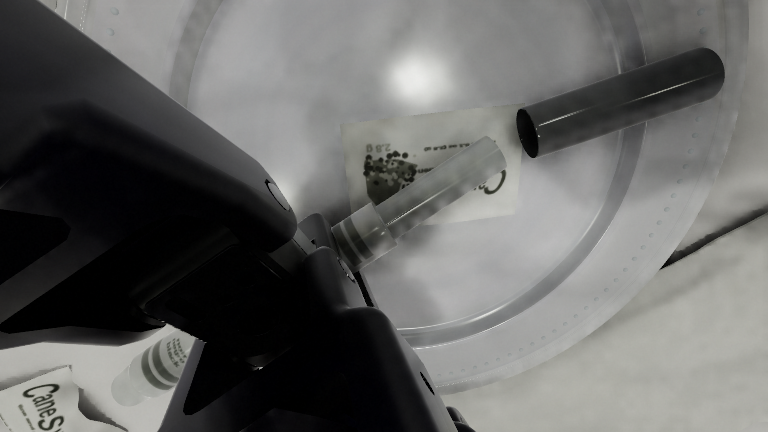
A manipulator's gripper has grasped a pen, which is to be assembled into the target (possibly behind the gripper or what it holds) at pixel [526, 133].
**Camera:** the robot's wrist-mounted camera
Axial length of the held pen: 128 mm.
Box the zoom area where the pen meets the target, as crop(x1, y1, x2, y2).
crop(320, 0, 590, 270)
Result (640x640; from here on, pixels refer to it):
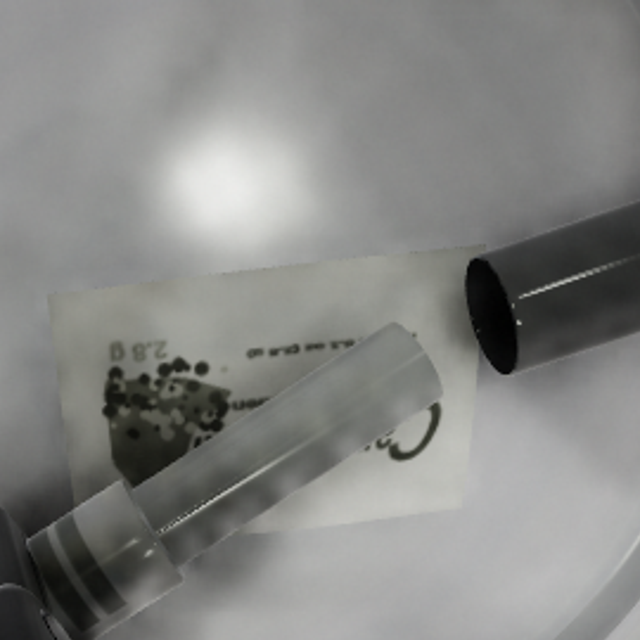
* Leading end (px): (414, 361)
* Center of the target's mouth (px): (490, 317)
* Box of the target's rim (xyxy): [466, 258, 517, 374]
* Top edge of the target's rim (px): (473, 258)
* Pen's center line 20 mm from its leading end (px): (268, 455)
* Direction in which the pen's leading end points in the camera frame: [0.84, -0.54, -0.07]
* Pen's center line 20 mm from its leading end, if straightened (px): (249, 416)
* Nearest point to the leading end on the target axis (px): (406, 345)

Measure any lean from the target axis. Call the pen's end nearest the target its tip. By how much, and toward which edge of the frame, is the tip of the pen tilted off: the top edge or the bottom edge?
14° toward the top edge

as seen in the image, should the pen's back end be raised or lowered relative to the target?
it should be raised.

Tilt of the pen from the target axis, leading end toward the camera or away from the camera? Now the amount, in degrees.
4 degrees away
